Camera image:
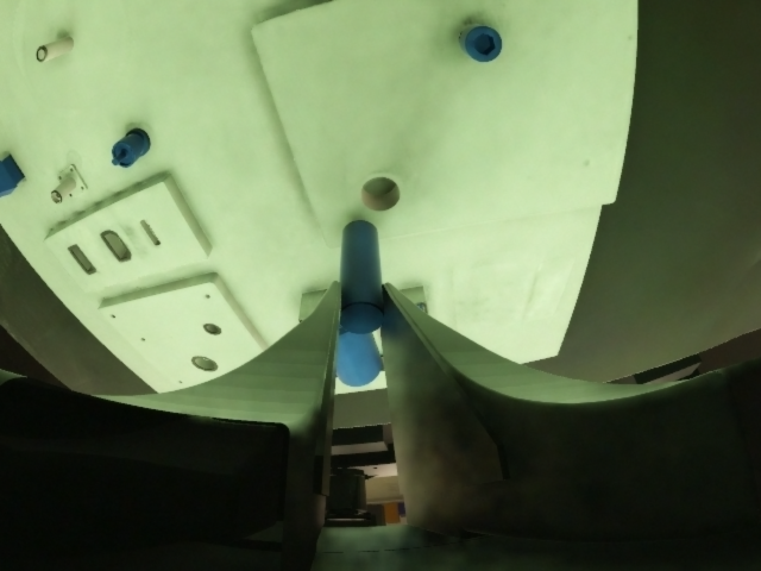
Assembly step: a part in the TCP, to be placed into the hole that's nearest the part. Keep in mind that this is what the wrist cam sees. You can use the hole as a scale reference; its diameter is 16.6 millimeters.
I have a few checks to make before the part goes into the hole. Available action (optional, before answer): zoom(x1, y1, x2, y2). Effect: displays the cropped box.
zoom(280, 120, 510, 350)
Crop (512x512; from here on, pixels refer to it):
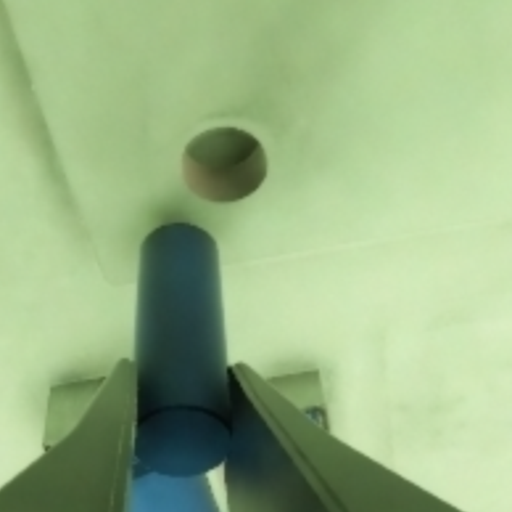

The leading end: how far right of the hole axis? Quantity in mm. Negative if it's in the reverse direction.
-9.6

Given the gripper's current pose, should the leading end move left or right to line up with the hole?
right

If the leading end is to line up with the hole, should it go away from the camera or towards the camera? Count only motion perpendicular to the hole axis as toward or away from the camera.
towards

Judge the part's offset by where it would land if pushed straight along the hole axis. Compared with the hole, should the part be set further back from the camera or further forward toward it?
Further forward

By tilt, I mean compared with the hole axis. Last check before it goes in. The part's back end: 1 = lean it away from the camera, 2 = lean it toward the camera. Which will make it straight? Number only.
1

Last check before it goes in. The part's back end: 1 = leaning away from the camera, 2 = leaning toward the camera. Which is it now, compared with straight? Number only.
2
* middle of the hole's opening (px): (223,166)
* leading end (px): (179,255)
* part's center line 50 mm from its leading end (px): (181,444)
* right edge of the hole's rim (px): (267,164)
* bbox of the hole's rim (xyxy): [180, 127, 267, 202]
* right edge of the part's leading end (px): (219,253)
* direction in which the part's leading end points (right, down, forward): [-0.05, -0.67, 0.74]
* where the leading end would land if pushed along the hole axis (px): (178,237)
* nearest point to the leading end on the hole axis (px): (225,183)
